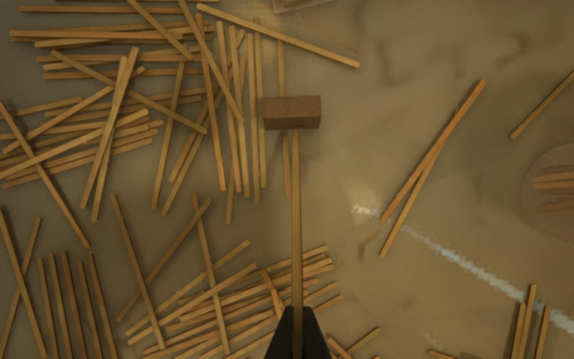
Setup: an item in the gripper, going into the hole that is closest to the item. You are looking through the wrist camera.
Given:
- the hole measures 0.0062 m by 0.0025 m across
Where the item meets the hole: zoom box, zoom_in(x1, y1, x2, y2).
zoom_in(240, 90, 340, 190)
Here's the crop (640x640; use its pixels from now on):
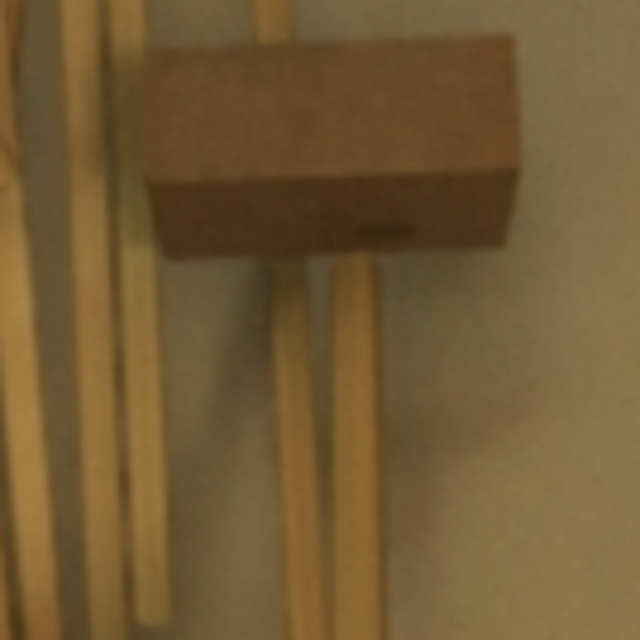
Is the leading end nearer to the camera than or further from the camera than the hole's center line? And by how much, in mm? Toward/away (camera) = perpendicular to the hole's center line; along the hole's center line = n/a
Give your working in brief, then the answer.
Leading end at [354, 256], hole at [384, 231]
Gap along the axis ≈ 2.7 mm
Pushed straight in, it lands at [354, 233]
Its miss has a component of 0.6 px further from the camera
Scale that way ≈ 4.02 px/mm
Offset = 0.6 / 4.02 = 0.1 mm
So: Further, 0.1 mm
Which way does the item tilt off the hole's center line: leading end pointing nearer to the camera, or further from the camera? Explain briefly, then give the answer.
If it were straight, the item would be seen about 65° from end-on
It's seen about 40° from end-on
Its rear end leans 65 - 40 = 25° nearer to the camera, so its leading end points further from the camera
So: Further
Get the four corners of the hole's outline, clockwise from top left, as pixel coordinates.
[355, 227], [413, 225], [412, 235], [355, 237]
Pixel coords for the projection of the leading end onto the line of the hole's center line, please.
[385, 254]
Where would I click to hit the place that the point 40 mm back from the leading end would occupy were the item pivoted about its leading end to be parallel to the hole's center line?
[368, 617]
